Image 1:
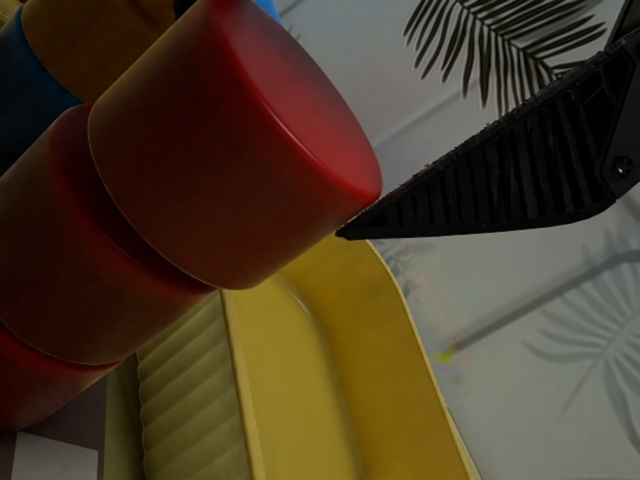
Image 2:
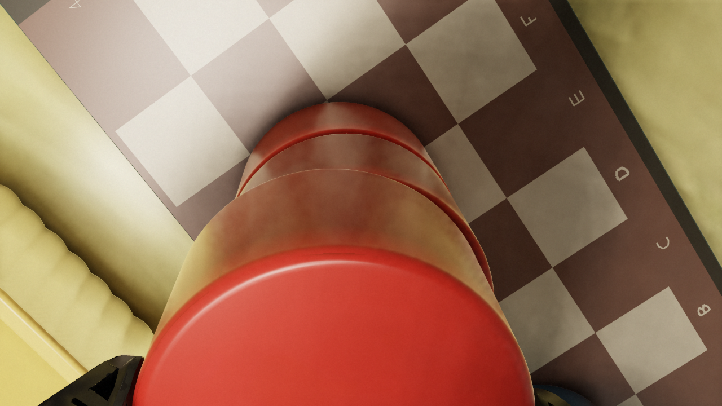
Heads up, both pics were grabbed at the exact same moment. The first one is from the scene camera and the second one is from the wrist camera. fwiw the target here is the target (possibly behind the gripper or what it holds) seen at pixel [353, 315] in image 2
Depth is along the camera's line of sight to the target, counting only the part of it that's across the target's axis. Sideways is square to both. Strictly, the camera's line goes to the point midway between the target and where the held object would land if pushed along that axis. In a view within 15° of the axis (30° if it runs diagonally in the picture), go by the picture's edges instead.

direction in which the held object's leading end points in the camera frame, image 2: [-0.05, -0.33, 0.94]
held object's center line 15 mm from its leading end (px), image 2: (332, 356)
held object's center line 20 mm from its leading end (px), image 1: (248, 139)
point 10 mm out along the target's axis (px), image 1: (185, 167)

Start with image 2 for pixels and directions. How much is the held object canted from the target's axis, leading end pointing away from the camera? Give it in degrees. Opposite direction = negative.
-1

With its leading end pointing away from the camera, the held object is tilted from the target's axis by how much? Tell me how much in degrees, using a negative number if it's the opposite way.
-1

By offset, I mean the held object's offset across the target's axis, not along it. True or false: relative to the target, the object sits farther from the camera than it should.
False

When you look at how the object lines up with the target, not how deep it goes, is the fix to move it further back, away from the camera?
Yes
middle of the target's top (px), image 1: (157, 192)
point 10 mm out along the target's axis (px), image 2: (356, 339)
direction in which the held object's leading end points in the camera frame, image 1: [-0.76, 0.55, 0.36]
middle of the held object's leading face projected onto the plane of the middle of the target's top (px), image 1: (161, 212)

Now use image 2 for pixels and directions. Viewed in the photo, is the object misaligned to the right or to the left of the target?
Left

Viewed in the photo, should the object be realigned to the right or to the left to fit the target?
Right
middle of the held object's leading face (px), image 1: (185, 192)
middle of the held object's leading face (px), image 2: (331, 312)

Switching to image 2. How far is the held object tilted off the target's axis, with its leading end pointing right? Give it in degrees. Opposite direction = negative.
1
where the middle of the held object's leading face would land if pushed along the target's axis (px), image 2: (330, 293)
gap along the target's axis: 8.3 mm

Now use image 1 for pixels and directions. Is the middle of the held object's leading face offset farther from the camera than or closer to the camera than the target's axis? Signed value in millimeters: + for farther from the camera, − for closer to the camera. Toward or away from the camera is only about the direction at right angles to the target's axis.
-4.8

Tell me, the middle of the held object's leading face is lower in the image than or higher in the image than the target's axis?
lower
